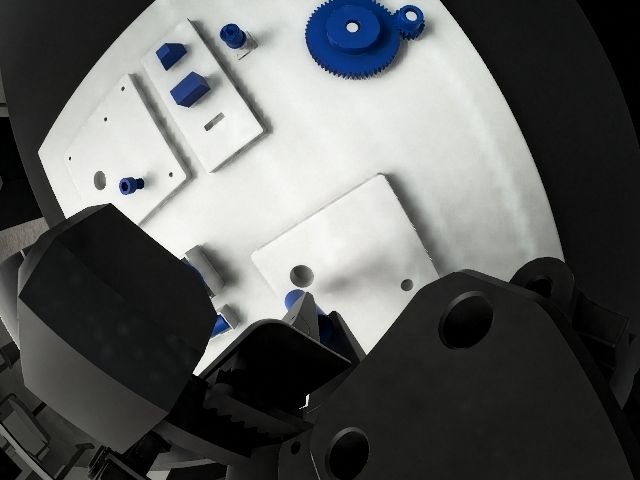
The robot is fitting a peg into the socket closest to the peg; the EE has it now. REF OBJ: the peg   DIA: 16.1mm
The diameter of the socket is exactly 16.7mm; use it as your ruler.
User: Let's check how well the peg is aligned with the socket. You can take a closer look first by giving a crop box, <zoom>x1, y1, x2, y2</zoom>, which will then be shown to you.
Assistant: <zoom>250, 250, 350, 350</zoom>
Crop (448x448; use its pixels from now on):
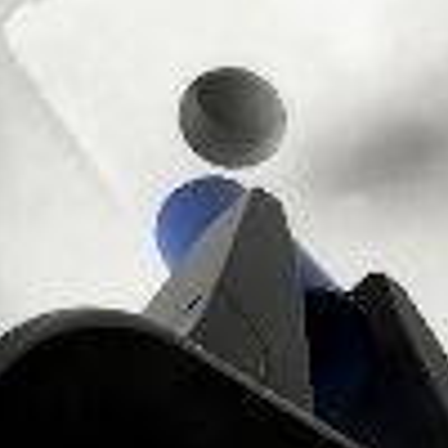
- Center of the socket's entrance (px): (232, 119)
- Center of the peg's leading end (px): (209, 228)
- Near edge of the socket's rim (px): (249, 71)
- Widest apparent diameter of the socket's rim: 110 px
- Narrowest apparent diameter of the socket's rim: 99 px
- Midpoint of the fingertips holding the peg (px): (288, 256)
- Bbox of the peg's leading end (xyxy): [153, 174, 263, 281]
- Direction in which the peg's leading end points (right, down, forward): [-0.29, -0.09, 0.95]
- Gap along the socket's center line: 18 mm
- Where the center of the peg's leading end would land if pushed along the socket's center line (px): (227, 174)
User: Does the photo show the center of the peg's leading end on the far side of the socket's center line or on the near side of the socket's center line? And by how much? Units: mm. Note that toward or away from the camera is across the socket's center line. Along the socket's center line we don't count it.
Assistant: Far side, 9 mm
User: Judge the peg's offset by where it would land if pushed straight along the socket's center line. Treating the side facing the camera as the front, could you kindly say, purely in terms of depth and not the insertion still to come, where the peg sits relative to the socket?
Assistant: Behind it
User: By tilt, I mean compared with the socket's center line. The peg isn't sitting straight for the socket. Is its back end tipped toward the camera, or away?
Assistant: Toward
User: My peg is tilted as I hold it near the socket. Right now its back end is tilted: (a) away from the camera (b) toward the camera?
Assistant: b
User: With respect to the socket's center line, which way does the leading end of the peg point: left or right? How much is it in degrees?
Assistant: Left, 17 deg
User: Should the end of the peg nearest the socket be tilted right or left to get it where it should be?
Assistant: right
